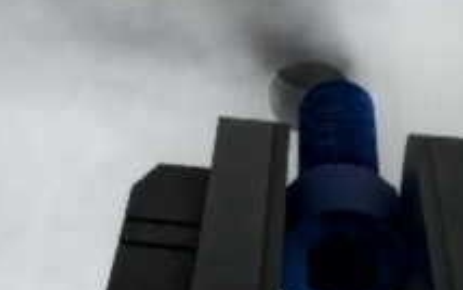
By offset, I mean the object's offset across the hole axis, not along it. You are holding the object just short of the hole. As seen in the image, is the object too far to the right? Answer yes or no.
Yes
